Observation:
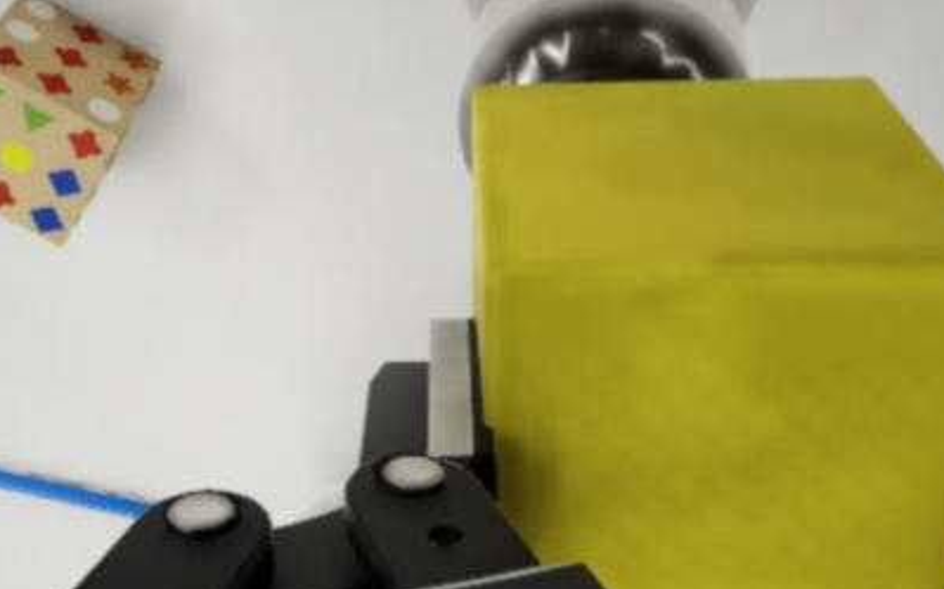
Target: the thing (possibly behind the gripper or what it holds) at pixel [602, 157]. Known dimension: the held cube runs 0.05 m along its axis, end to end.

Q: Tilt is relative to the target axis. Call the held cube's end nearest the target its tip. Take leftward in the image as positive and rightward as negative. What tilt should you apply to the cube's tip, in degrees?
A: -7°
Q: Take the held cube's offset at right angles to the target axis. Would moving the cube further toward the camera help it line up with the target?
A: Yes
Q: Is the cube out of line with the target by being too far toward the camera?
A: No
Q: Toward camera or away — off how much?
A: 4.7 mm away from the camera.
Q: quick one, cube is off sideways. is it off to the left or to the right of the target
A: to the right
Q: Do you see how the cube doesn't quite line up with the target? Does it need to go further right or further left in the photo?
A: It needs to go further left.
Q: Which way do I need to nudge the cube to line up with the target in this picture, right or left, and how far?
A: Left, 7.7 mm
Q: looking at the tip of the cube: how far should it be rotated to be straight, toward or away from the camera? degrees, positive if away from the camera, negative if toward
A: -7°
